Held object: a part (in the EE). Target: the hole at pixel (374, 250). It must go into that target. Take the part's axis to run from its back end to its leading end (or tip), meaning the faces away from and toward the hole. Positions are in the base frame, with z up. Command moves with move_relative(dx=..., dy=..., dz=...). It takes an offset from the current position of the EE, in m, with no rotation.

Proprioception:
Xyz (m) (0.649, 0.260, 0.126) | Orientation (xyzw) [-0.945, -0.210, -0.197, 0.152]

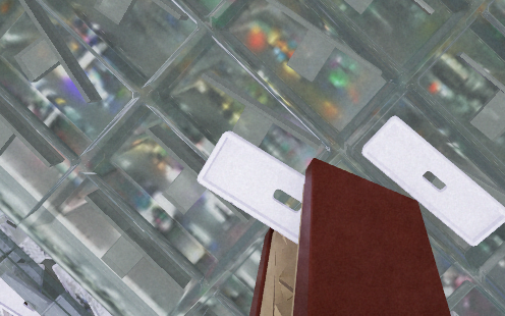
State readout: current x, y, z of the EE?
(0.649, 0.260, 0.126)
